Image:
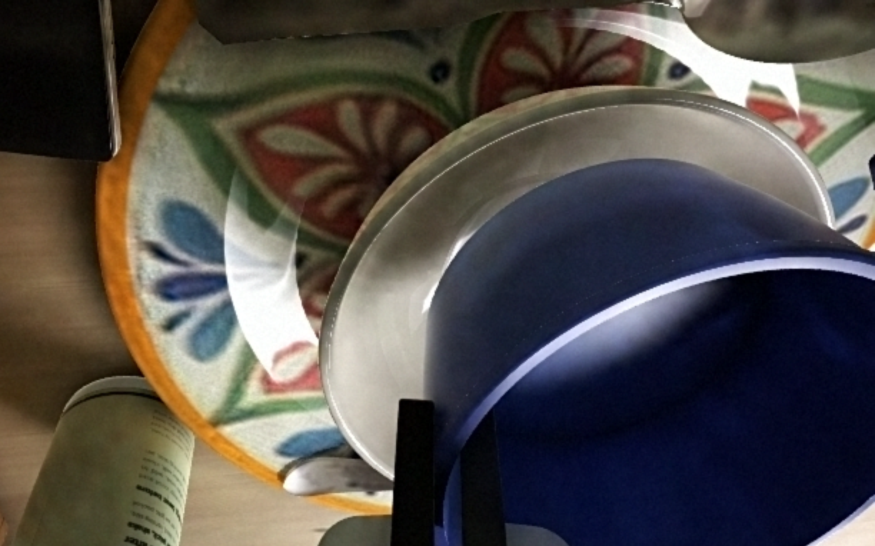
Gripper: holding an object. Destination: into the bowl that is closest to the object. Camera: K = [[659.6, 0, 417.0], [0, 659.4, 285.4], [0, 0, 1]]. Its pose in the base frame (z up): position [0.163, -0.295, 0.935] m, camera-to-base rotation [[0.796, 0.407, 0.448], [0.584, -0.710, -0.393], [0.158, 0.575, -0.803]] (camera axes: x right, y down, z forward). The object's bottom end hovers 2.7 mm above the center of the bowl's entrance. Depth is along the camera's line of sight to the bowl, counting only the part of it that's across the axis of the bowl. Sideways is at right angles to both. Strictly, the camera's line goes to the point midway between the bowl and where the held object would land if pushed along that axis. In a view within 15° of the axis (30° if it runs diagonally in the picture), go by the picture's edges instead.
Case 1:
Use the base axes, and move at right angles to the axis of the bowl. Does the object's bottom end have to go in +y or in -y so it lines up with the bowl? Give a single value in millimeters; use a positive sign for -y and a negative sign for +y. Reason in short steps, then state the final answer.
Move right ≈ -8.2 mm, along [0.39, 0.92, 0.00]
Move away from the camera ≈ 8.7 mm, along [0.92, -0.39, 0.00]
y: -8.2 × 0.92 + 8.7 × -0.39 = -10.9 mm
=> 10.9

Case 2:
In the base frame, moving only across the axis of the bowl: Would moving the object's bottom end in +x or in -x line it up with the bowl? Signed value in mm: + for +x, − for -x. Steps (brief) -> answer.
Move right ≈ -8.2 mm, along [0.39, 0.92, 0.00]
Move away from the camera ≈ 8.7 mm, along [0.92, -0.39, 0.00]
x: -8.2 × 0.39 + 8.7 × 0.92 = 4.8 mm
=> 4.8

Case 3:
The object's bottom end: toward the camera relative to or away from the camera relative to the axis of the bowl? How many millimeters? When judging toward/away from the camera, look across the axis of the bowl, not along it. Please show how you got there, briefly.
Leading end at (598, 318), bowl at (579, 346)
Gap along the axis ≈ 2.7 mm
Pushed straight in, it lands at (594, 312)
Its miss has a component of 22.9 px toward the camera
Scale that way ≈ 2.61 px/mm
Offset = 22.9 / 2.61 = 8.8 mm
=> toward, 8.8 mm

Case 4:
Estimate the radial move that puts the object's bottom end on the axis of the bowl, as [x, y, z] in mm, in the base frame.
[4.8, -11.0, 0.0]

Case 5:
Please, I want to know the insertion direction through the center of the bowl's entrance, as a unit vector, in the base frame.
[0.00, 0.00, -1.00]

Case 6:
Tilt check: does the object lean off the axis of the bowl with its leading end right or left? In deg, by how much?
right, 1°

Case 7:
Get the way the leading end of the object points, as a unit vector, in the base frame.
[0.00, 0.02, -1.00]
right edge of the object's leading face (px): (768, 230)
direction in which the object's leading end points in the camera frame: [-0.14, -0.59, 0.80]
